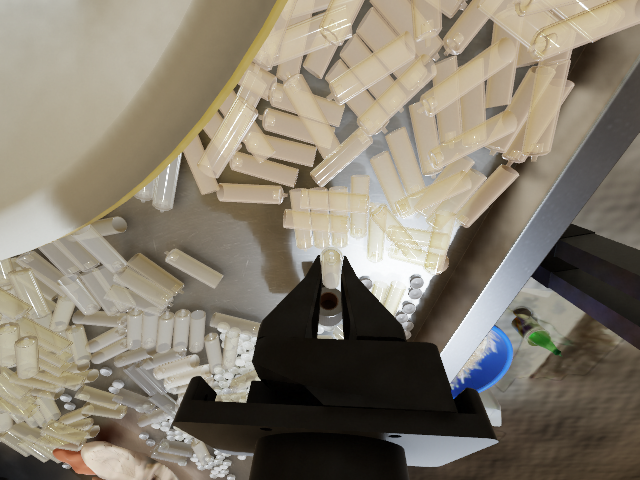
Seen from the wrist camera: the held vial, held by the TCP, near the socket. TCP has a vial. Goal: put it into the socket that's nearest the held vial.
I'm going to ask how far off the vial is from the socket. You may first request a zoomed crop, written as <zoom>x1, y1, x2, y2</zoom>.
<zoom>260, 190, 390, 320</zoom>
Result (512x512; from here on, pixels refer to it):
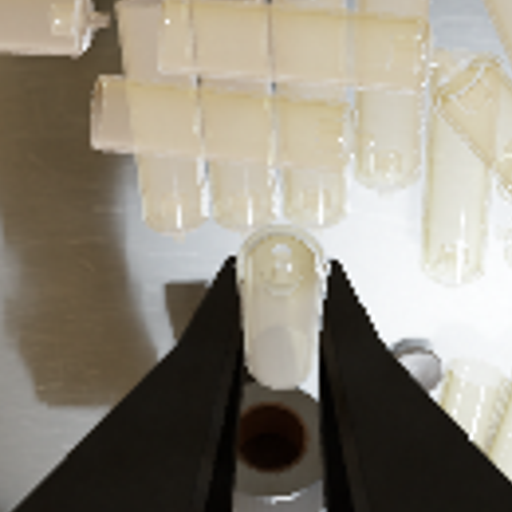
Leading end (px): (280, 354)
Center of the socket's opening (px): (270, 436)
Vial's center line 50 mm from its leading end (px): (282, 260)
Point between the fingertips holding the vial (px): (281, 281)
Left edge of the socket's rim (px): (235, 435)
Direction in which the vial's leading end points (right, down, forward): [0.04, 0.44, 0.90]
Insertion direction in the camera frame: [0.02, 0.67, 0.75]
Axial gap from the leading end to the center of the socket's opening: 22.3 mm
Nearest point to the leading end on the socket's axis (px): (271, 383)
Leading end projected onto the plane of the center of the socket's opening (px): (278, 409)
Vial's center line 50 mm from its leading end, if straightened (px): (287, 188)
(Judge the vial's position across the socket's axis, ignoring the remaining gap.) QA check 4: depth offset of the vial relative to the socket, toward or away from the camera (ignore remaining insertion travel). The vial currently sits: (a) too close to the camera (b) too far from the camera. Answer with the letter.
b
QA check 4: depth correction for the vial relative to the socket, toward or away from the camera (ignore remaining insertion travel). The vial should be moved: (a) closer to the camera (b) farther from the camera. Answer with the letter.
a
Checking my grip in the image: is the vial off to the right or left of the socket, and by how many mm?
Right, 1.7 mm
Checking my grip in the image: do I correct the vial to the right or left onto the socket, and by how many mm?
Left, 1.7 mm
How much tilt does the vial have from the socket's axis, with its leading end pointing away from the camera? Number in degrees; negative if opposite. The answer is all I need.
16
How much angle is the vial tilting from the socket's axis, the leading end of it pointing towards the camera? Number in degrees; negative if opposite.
-16
